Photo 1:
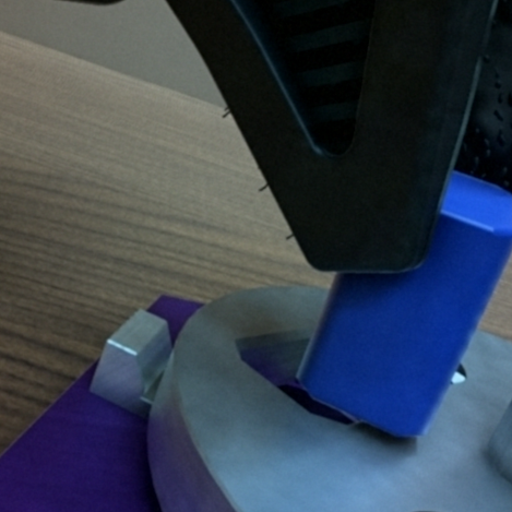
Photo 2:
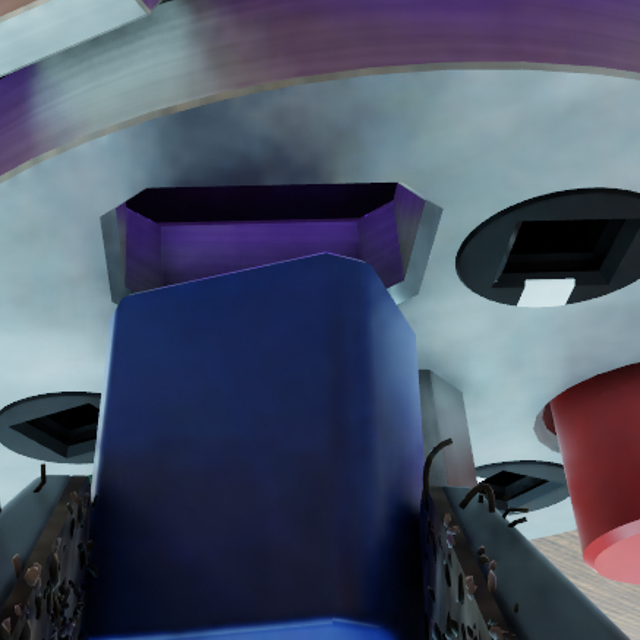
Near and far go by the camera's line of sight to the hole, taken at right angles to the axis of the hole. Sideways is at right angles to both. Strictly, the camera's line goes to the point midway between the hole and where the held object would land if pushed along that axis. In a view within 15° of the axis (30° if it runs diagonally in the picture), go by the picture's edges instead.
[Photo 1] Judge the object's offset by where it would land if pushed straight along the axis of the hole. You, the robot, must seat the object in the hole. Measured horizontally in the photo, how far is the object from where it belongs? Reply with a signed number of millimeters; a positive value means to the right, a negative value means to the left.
+5.9 mm

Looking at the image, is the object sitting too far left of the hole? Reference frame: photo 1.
No

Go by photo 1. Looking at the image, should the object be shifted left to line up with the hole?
Yes

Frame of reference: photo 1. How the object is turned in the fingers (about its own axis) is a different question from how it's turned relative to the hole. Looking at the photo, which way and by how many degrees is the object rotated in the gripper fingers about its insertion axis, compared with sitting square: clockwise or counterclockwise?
counterclockwise, 24°

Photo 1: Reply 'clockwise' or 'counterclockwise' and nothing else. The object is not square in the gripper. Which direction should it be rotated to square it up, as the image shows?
clockwise

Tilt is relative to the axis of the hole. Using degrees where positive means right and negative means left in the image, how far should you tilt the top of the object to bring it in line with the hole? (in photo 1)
2°

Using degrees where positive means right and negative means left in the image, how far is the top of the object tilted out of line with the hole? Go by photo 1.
-2°

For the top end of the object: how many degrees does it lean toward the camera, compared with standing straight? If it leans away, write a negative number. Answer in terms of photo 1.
+3°

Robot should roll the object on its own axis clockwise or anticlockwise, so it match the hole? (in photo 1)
clockwise

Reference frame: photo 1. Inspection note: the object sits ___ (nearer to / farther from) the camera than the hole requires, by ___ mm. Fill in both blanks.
Nearer to, 3.1 mm

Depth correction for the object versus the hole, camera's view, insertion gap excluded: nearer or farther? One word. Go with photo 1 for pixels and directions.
farther
